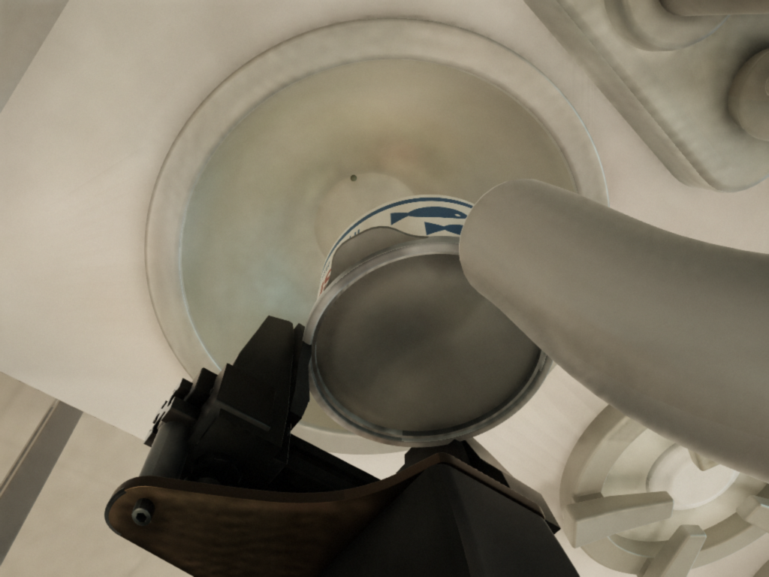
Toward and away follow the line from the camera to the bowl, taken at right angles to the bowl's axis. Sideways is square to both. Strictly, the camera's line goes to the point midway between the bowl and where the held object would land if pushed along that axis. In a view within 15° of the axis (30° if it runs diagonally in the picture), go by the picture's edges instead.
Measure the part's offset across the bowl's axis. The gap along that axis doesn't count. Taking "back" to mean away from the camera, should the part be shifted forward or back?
back
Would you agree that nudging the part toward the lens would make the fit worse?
Yes
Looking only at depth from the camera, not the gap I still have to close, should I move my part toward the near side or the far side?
Toward the far side.
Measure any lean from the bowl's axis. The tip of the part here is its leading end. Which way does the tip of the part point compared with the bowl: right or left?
Right
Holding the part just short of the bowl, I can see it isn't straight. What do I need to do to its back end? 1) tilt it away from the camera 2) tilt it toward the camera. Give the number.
2
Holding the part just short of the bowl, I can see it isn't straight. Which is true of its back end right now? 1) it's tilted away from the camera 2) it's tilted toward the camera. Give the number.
1
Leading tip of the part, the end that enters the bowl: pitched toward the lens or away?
Toward the lens
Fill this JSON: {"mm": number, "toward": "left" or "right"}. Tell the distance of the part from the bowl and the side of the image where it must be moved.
{"mm": 6.8, "toward": "left"}
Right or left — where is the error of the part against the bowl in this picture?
Right
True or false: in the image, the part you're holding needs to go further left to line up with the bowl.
True
